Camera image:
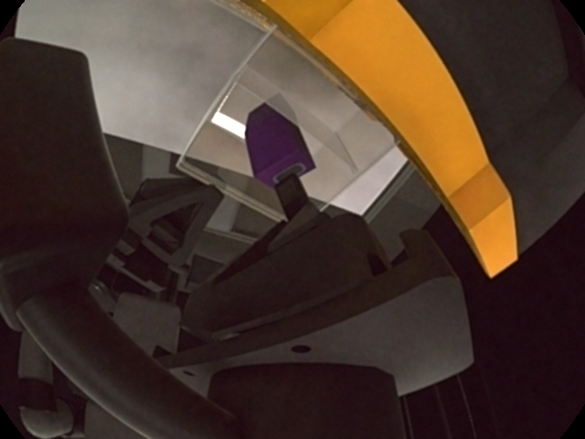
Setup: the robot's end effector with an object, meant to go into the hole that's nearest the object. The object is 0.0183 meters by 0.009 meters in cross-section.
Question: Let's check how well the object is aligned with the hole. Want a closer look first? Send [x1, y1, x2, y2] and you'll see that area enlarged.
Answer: [230, 120, 330, 220]
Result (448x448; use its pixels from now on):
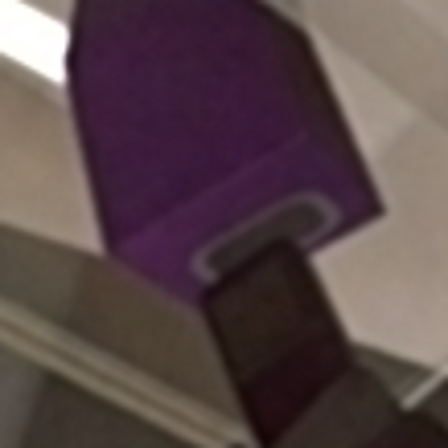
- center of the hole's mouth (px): (265,241)
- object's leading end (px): (248,270)
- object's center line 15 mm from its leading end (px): (284,350)
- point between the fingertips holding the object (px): (323,440)
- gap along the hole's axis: 5.8 mm
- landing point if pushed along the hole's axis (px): (239,241)
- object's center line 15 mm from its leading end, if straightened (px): (275,354)
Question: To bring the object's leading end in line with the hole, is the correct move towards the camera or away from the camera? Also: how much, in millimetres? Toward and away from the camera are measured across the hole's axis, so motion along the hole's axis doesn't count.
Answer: 2.2 mm away
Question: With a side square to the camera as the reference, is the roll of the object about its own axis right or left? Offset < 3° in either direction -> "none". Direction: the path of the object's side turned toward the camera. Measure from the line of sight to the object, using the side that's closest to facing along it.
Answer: left
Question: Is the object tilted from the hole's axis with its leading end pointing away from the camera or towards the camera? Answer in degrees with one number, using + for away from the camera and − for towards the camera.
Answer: 0.3
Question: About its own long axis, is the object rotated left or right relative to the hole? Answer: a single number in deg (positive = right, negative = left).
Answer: -2.3
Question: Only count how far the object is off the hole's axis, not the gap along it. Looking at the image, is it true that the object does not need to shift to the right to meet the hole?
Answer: No
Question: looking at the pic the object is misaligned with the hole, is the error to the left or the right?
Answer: to the left
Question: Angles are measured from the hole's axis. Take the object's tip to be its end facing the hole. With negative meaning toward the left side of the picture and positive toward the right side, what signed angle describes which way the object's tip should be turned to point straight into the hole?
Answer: +5.2°
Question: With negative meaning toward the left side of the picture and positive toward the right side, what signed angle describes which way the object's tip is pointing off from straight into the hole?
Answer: -5.2°
